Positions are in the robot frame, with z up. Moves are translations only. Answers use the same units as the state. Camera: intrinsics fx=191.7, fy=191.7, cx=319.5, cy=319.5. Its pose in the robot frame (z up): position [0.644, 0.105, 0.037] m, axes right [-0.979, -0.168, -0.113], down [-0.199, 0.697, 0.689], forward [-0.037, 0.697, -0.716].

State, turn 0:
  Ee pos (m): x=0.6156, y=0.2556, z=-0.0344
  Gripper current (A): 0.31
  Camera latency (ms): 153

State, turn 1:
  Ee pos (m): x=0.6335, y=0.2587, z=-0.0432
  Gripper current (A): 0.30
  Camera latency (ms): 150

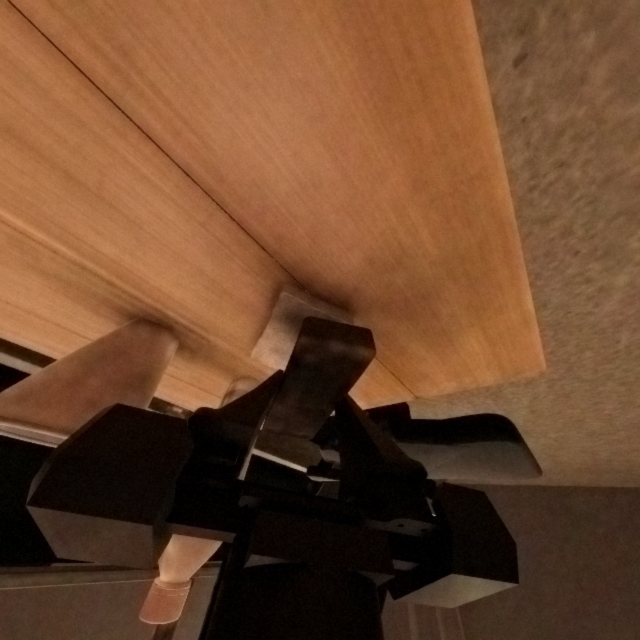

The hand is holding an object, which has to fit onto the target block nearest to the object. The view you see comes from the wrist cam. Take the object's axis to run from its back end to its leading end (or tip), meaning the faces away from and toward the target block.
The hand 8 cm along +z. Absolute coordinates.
x=0.6335, y=0.2587, z=0.0368
